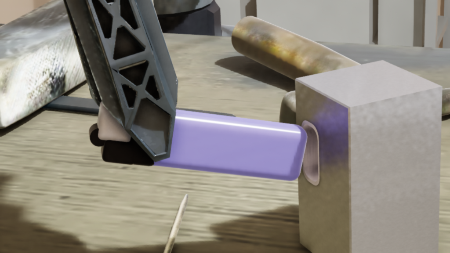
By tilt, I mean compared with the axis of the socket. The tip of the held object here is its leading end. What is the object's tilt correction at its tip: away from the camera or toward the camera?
The tip needs 9° away from the camera.

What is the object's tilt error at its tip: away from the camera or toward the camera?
The tip is off by 9° toward the camera.

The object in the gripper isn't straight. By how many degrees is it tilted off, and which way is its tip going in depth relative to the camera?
9°, tip toward the camera

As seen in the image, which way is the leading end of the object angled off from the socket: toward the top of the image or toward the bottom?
bottom

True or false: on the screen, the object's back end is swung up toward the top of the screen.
True
